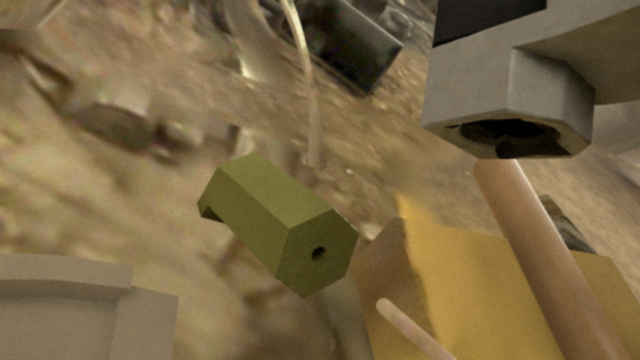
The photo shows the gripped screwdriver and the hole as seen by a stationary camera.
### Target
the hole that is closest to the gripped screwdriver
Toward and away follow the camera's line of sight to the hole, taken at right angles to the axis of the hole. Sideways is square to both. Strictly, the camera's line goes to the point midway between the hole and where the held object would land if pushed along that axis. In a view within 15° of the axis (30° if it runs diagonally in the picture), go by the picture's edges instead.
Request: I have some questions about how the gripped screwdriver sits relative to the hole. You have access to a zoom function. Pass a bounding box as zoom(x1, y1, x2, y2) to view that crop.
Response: zoom(290, 170, 480, 360)
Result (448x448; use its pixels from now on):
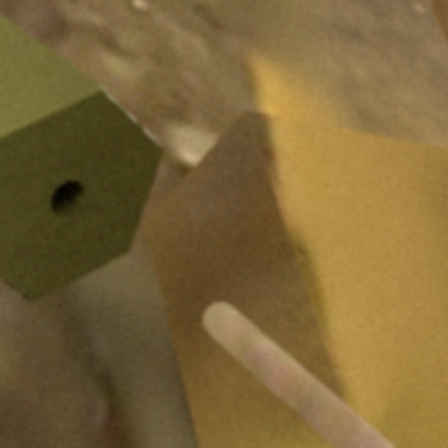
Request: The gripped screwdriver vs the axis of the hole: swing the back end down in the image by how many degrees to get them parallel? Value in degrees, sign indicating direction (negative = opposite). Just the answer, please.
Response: 0
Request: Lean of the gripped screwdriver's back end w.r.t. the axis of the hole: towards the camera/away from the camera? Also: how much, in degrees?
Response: Away, 5°
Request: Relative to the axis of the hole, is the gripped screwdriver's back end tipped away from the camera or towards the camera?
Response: Away
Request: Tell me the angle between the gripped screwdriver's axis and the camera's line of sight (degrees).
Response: 56°
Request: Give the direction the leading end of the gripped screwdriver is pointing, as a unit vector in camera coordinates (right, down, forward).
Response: [-0.56, -0.40, 0.73]
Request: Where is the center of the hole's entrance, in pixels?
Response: [67, 198]
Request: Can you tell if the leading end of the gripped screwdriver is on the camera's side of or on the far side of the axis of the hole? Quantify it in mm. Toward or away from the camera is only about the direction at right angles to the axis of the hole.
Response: Far side, 6.2 mm
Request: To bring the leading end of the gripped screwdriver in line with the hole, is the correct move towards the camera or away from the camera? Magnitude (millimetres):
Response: Towards, 6.2 mm
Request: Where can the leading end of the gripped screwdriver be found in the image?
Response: [209, 310]
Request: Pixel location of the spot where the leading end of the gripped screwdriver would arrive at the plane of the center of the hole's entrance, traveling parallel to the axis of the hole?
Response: [100, 216]
